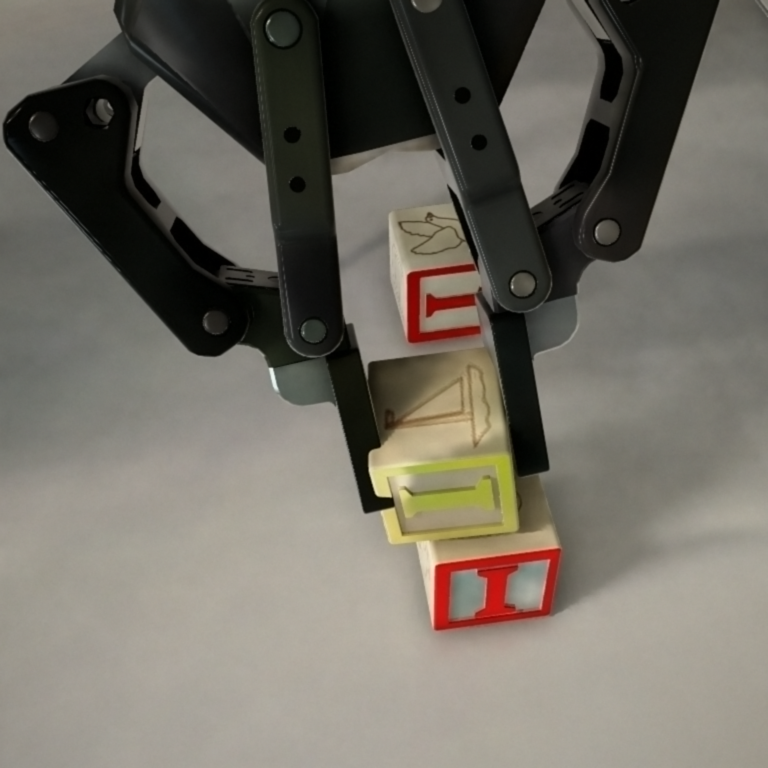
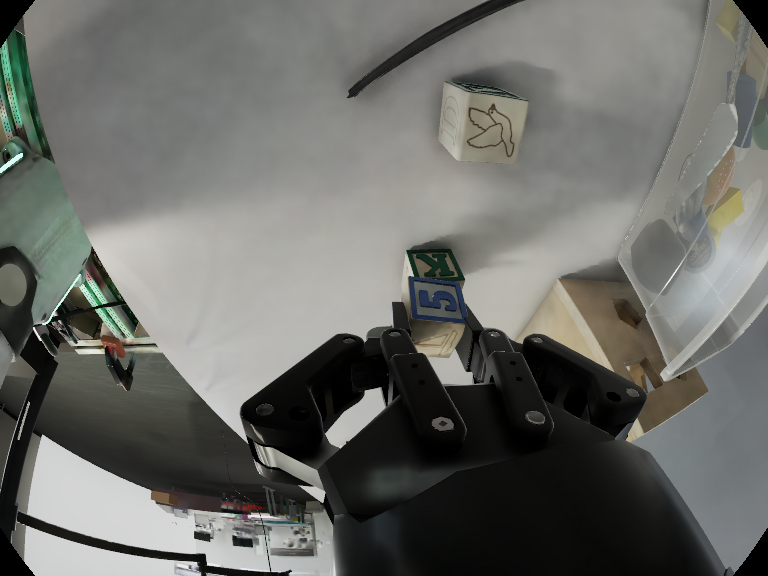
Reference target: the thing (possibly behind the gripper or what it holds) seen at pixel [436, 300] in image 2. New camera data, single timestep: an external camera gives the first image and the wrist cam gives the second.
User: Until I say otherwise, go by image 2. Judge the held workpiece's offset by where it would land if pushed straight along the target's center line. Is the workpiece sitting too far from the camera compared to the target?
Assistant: No

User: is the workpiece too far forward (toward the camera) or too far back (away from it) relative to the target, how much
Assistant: too far forward, 7 mm

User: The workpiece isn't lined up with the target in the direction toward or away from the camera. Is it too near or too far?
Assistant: Too near

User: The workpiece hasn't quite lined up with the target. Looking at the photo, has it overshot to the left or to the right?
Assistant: It has overshot to the left.

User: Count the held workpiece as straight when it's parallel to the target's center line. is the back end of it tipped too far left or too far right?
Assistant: left

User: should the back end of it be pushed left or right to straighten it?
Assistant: right

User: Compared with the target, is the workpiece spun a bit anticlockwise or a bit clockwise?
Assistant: clockwise

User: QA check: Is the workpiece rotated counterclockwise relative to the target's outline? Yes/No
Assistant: No

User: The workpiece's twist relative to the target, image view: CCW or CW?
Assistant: CW

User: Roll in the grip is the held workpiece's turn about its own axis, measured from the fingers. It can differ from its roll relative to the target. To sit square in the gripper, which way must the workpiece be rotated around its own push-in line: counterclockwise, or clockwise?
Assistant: It must be rotated counterclockwise, by 8 degrees.

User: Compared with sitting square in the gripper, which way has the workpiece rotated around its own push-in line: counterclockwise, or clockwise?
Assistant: It has rotated clockwise, by 8 degrees.

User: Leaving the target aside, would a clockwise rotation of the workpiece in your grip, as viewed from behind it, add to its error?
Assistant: Yes
